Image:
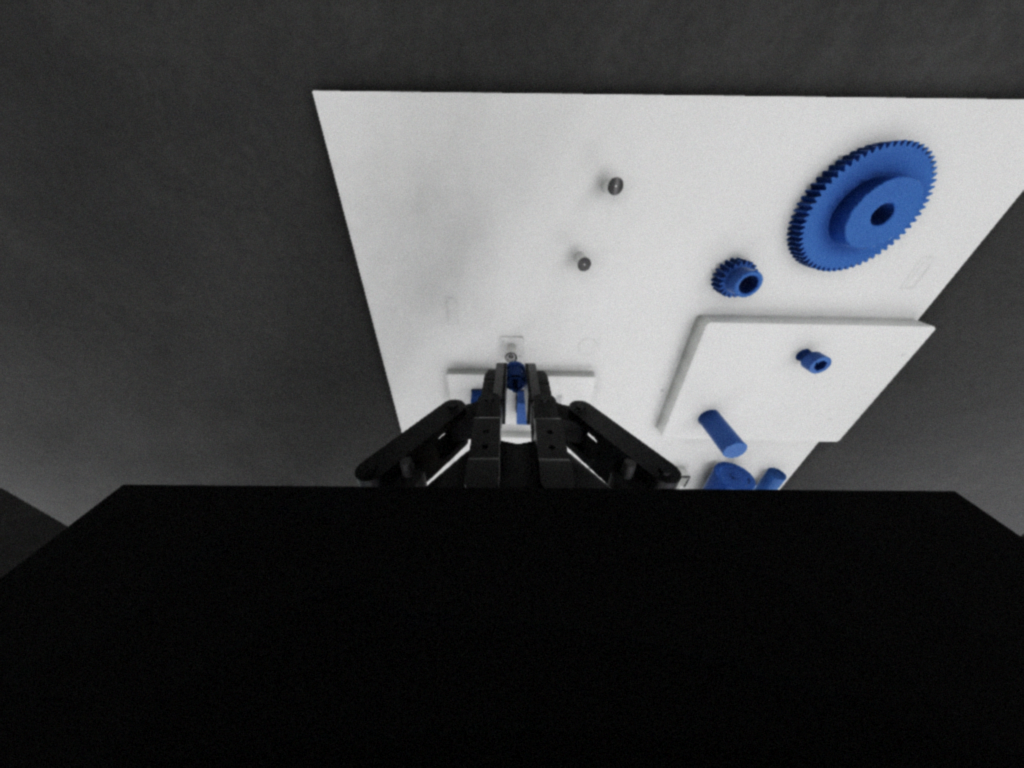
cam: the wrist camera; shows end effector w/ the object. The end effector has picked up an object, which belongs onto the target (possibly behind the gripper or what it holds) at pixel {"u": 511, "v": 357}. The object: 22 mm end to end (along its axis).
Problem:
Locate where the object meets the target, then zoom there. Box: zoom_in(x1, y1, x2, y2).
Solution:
zoom_in(470, 310, 570, 410)
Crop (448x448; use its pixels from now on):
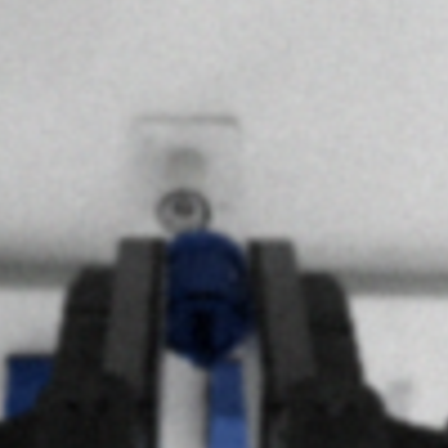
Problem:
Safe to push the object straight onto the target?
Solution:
No. Tilt the object's rear end 6° closer to the camera, pivoting on its leading end. Move the object 3 mm left and 3 mm closer to the camera. Then slide it straight on.
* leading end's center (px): (201, 266)
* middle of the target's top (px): (184, 214)
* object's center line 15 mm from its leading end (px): (202, 328)
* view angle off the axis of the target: 29°
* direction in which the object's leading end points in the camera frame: [0.00, -0.64, 0.77]
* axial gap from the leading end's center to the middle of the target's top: 11 mm
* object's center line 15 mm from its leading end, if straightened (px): (200, 320)
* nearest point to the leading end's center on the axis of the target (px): (182, 251)
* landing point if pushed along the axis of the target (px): (202, 229)
